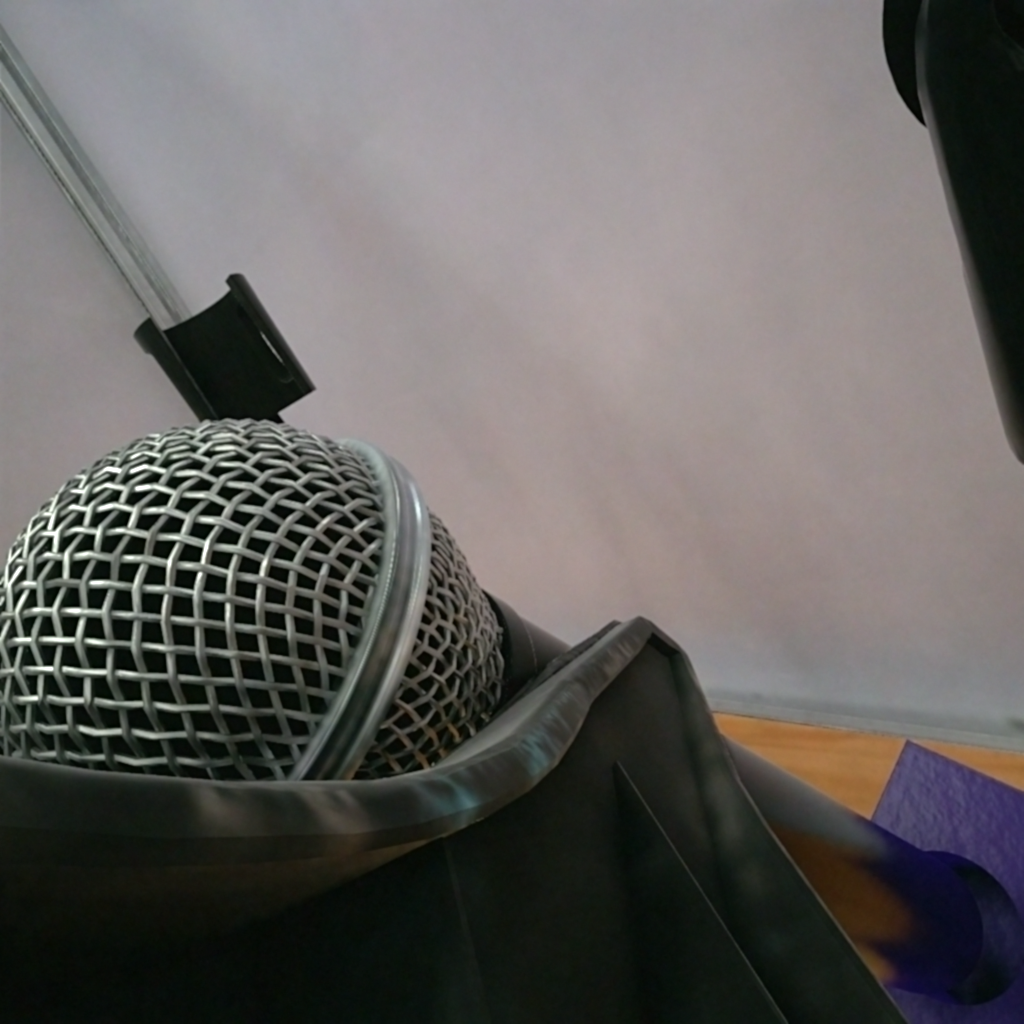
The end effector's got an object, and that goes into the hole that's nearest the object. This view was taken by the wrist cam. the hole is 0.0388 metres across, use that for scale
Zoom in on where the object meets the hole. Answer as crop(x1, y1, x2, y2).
crop(674, 674, 1024, 1024)
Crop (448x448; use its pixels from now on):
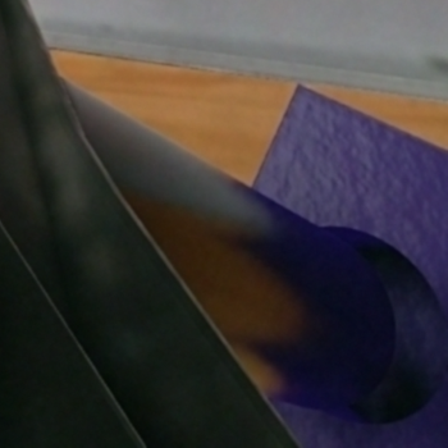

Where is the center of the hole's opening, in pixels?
(345, 320)

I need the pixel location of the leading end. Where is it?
(304, 313)

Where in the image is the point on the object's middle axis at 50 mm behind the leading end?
(206, 271)

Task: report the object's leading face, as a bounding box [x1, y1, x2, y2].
[221, 225, 398, 410]

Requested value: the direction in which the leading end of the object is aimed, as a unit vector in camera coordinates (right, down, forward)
[0.67, 0.46, 0.58]

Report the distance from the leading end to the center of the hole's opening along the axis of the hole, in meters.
0.0164 m

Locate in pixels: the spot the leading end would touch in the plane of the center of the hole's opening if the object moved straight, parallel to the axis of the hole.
(328, 321)

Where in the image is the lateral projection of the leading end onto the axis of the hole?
(322, 312)

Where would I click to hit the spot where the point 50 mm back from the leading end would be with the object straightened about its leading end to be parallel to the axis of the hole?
(214, 283)

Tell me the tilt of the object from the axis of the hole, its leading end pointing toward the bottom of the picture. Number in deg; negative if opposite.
2

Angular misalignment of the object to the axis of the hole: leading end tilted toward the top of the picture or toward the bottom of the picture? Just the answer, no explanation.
Down

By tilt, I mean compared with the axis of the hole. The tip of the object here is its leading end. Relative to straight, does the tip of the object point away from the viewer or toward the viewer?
toward

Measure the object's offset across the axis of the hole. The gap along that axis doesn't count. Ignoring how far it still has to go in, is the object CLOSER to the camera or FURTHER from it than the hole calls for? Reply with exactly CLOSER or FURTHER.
FURTHER

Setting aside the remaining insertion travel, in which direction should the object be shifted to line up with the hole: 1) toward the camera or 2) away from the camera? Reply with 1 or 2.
1

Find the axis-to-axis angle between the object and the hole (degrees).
3°
